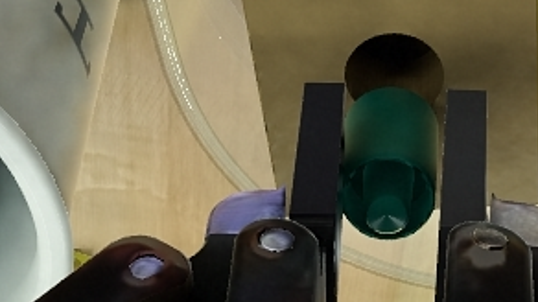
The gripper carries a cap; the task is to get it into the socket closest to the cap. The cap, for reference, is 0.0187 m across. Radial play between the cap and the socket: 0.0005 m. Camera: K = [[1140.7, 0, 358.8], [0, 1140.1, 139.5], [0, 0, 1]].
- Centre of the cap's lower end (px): (390, 131)
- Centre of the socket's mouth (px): (394, 76)
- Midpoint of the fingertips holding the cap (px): (391, 134)
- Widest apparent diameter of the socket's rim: 100 px
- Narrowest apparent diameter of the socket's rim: 84 px
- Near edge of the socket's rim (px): (396, 33)
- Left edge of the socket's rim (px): (344, 74)
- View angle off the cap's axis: 23°
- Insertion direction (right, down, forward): [0.05, -0.57, 0.82]
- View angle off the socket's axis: 32°
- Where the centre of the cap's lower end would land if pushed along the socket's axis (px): (391, 111)

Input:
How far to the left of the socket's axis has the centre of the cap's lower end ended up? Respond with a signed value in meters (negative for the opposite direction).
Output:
0.0001

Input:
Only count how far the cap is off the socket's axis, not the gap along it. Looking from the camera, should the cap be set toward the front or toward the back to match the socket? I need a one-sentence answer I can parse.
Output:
It should be set toward the front.

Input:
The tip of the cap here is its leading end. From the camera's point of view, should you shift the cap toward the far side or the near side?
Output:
The near side

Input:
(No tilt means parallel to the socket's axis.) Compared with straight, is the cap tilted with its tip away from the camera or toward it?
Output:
It's tilted with its tip away from the camera.
